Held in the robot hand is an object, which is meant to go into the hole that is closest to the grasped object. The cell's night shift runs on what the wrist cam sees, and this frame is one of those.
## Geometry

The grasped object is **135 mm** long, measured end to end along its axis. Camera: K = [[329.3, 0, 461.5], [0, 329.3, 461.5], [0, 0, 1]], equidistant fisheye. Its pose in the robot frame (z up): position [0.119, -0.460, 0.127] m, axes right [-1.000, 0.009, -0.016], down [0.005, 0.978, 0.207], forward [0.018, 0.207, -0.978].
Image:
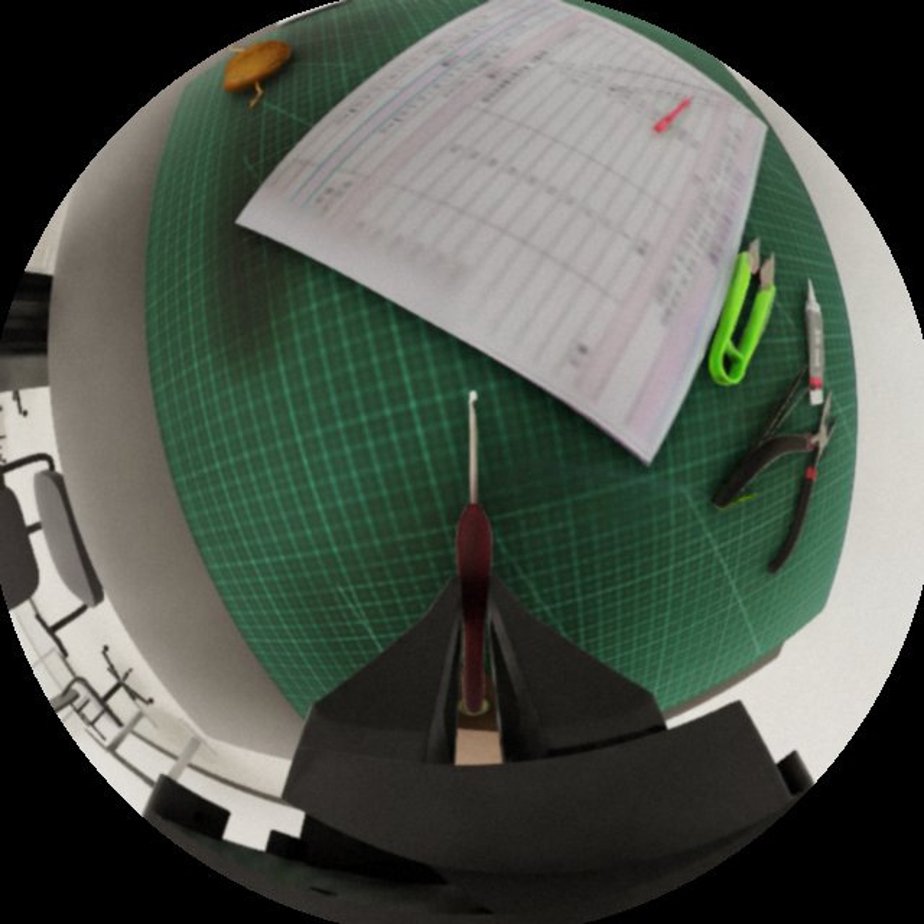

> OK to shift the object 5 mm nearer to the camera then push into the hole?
Not yet. That move goes the wrong way. Tilt the object's tail end 3.4° nearer to the camera, pivoting on its leading end. Shift the object 5 mm further from the camera. Then guide it straight in.
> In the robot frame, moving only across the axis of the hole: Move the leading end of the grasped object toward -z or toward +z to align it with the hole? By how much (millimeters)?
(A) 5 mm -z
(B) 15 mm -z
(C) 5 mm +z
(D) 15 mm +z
A
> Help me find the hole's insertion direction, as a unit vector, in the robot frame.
[0.00, 1.00, 0.00]
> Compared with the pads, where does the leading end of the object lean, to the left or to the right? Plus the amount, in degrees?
Left, 0.6°
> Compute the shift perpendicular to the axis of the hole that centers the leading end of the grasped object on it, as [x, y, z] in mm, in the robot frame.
[-0.1, 0.0, -5.4]
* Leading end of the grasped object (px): x=473, y=711
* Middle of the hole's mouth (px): x=473, y=705
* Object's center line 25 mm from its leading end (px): x=473, y=675
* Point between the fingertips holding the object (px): x=474, y=587
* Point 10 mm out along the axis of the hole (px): x=473, y=693
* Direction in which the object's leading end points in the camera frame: [0.01, 0.99, 0.15]
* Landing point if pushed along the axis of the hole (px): x=473, y=714
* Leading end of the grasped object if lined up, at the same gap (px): x=473, y=702
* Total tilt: 3.4°
